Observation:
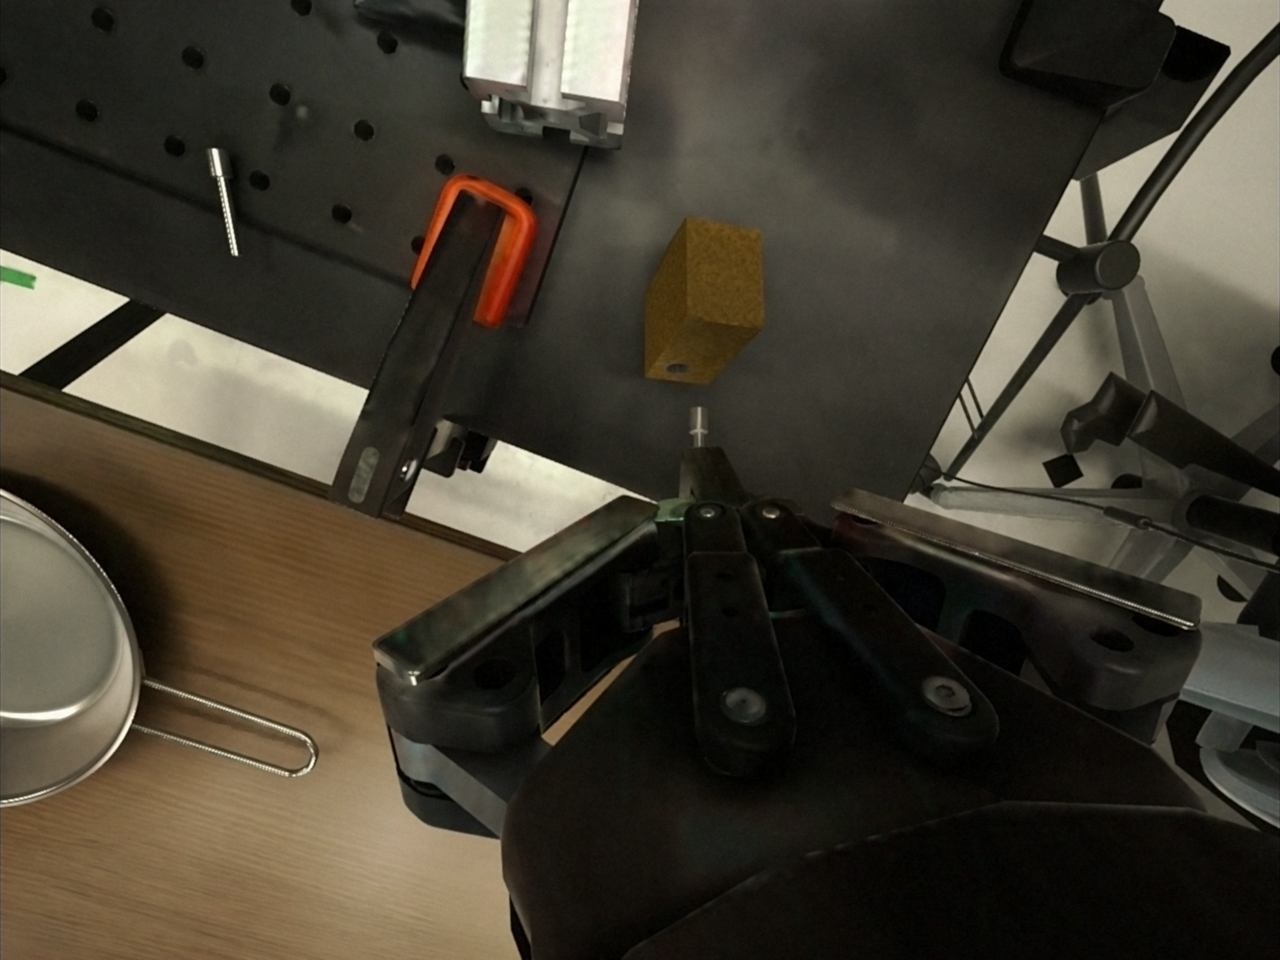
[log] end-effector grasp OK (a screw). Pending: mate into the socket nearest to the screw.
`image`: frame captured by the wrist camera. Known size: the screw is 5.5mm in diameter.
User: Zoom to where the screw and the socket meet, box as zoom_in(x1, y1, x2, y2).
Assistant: zoom_in(630, 350, 770, 490)
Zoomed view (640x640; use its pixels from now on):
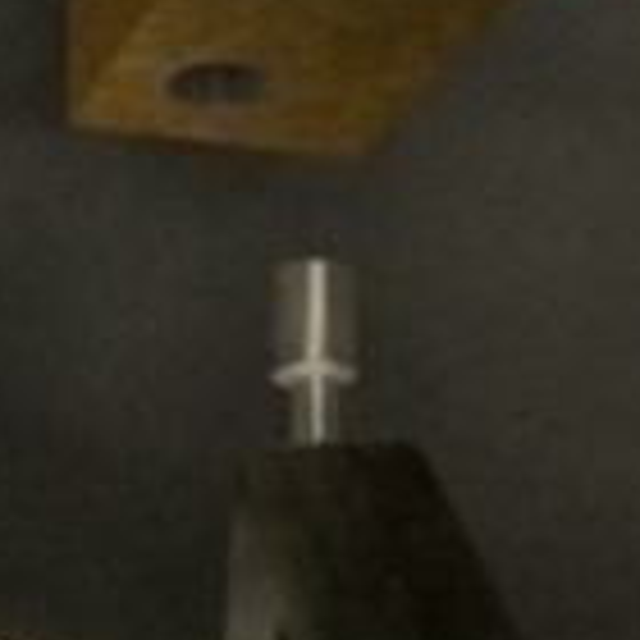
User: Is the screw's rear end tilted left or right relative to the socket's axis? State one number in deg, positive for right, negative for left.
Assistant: 0
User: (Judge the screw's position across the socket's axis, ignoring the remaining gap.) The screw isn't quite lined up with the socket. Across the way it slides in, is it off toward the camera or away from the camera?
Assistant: away
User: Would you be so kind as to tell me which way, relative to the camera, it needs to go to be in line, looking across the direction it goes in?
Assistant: Toward the camera
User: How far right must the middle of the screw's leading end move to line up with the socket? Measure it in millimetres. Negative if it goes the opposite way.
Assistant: -6.1
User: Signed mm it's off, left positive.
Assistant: -6.1 mm
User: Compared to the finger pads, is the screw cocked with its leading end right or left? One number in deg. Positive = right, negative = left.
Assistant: +3
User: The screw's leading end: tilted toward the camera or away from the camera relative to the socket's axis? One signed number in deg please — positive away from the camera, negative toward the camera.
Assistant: 0
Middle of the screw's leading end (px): x=311, y=271
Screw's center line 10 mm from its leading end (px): x=314, y=416
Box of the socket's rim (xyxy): [165, 62, 272, 106]
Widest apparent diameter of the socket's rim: 107 px
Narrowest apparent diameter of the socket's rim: 44 px
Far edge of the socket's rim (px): x=219, y=106
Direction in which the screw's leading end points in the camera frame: [0.00, -0.97, 0.22]
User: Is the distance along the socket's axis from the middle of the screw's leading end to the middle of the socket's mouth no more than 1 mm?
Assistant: No
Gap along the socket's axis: 12.5 mm
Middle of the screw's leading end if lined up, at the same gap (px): x=219, y=261
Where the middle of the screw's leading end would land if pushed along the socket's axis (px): x=309, y=96
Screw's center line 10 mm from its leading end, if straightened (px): x=313, y=416
